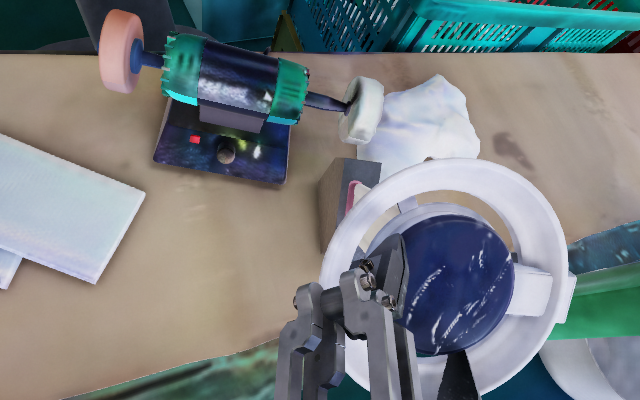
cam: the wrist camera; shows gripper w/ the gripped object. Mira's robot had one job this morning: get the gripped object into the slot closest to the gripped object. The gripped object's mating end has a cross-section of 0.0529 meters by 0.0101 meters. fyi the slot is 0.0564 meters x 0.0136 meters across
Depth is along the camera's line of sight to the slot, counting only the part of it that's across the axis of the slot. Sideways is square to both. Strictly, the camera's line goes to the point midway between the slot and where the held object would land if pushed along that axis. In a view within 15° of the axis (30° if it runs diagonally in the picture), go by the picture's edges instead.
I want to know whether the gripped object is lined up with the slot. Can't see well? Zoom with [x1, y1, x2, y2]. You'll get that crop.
[300, 90, 490, 280]
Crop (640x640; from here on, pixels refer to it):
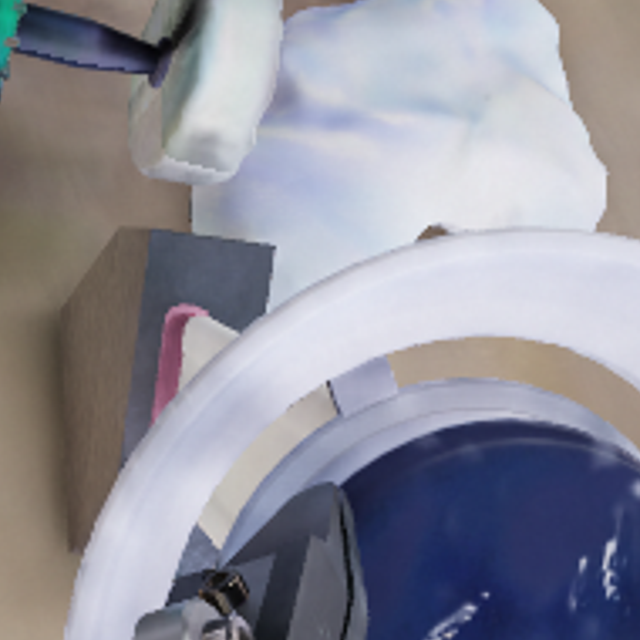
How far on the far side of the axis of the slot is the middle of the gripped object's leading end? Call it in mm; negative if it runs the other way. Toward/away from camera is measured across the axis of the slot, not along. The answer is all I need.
-2
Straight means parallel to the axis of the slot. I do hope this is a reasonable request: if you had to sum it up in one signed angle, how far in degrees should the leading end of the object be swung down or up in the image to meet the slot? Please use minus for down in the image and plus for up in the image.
-6°
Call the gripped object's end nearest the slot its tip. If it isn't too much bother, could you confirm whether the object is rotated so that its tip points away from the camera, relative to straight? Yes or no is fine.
Yes
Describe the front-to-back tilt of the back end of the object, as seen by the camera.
Leaning toward the camera
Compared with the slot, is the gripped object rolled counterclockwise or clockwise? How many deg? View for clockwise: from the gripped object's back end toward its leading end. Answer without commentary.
0 degrees
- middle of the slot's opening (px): x=176, y=402
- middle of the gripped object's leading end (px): x=188, y=401
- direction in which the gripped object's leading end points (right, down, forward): [-0.14, -0.18, 0.97]
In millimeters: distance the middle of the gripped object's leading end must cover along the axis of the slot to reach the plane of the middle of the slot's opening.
Unclear from this far: probably 5 to 46 mm. A closer look would help.
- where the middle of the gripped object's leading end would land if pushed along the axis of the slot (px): x=173, y=395
